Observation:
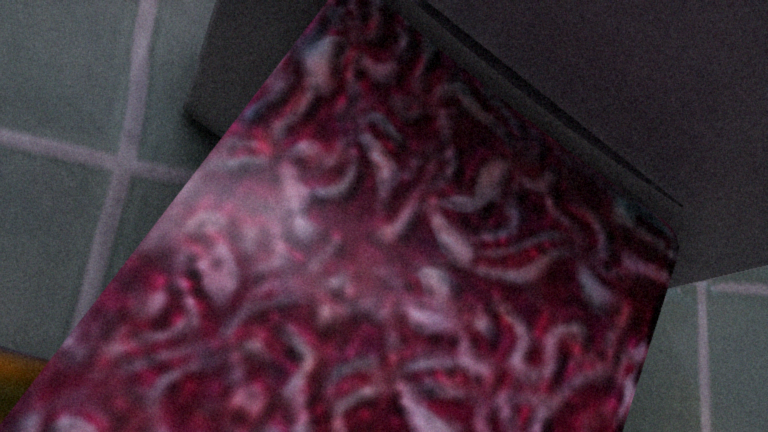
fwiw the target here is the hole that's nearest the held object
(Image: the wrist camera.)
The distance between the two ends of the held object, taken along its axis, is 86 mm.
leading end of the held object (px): (523, 113)
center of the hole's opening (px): (518, 82)
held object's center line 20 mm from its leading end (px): (462, 233)
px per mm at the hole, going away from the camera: 5.2
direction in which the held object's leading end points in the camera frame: [0.45, -0.77, 0.46]
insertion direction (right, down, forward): [0.46, -0.77, 0.44]
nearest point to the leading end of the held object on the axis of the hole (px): (509, 97)
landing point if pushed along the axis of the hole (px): (531, 97)
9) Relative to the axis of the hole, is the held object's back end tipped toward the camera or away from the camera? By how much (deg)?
1° toward
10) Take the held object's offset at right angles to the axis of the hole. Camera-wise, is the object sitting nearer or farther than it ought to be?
farther
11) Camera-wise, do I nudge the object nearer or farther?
nearer
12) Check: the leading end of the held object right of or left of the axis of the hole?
right
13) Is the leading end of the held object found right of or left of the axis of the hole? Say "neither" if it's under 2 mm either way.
right
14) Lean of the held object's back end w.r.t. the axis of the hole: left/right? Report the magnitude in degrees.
1° right
